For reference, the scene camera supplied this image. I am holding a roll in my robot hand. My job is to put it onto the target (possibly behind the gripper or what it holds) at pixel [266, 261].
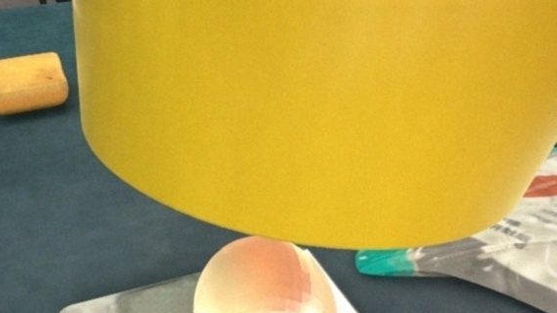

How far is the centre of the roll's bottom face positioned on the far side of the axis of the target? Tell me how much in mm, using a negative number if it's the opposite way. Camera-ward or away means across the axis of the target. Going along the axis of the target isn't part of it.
-2.1
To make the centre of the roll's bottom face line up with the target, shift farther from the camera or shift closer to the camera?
farther
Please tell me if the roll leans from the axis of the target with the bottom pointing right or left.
left
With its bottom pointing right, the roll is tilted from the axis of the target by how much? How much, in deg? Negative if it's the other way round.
-7
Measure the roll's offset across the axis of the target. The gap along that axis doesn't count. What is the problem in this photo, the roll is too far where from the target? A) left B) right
B
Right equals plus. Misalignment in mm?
2.9 mm
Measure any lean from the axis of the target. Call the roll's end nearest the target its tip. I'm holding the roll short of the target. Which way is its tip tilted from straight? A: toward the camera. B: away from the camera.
A
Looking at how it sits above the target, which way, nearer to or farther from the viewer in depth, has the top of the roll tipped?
Away from the viewer
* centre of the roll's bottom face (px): x=288, y=119
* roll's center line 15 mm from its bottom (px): x=301, y=58
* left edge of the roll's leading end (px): x=96, y=91
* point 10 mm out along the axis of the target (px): x=268, y=237
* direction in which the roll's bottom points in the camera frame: [-0.06, 0.81, 0.58]
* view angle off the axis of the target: 48 degrees
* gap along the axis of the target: 50.7 mm
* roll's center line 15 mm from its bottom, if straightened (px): x=293, y=59
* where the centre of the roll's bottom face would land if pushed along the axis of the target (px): x=275, y=266
